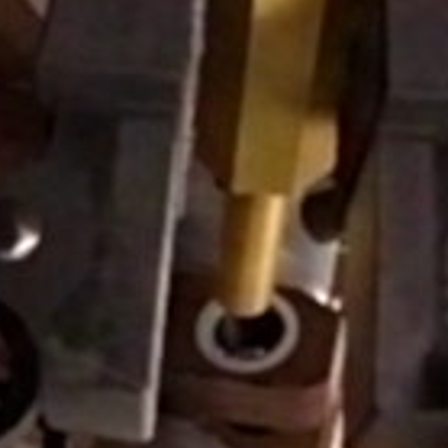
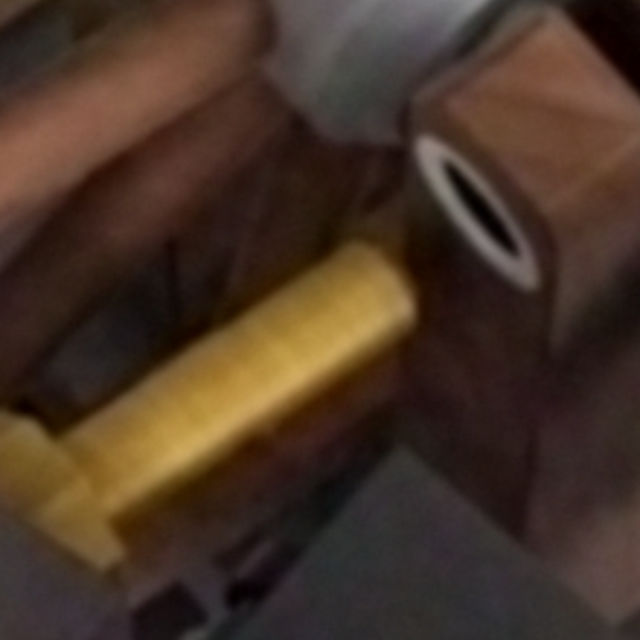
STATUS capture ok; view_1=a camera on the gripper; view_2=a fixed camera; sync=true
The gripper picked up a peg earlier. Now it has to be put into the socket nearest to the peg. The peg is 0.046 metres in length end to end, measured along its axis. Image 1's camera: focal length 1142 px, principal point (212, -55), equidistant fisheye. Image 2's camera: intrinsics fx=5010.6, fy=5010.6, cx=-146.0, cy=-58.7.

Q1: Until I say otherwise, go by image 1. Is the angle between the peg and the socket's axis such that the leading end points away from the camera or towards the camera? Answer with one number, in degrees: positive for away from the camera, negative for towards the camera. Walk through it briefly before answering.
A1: If it were straight, the peg would be seen about 36° from end-on
It's seen about 34° from end-on
Its back end leans 36 - 34 = 2° towards the camera, so its leading end points away from the camera
So: 2

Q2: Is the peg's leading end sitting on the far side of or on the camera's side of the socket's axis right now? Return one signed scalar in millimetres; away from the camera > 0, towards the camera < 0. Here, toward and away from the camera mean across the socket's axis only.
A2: 0.0

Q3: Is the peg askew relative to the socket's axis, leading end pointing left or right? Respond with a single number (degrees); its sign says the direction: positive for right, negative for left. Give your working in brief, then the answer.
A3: Leading end at (241, 297)
30 mm back along its center line: (277, 44)
If it were straight, that would be at (201, 38)
The difference has a component of 73.8 px right
At about 14.92 px/mm, that's 73.8 / 14.92 = 4.9 mm
Its back end leans asin(4.9 / 30) = 9° that way, so its leading end points left
So: -9
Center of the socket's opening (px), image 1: (247, 329)
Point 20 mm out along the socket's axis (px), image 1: (224, 185)
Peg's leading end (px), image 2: (396, 276)
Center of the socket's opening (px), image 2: (479, 211)
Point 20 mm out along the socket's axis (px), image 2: (152, 463)
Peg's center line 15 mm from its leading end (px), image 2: (148, 443)
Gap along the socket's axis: 5.1 mm
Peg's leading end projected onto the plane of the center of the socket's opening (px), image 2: (479, 212)
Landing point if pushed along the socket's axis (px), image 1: (247, 330)
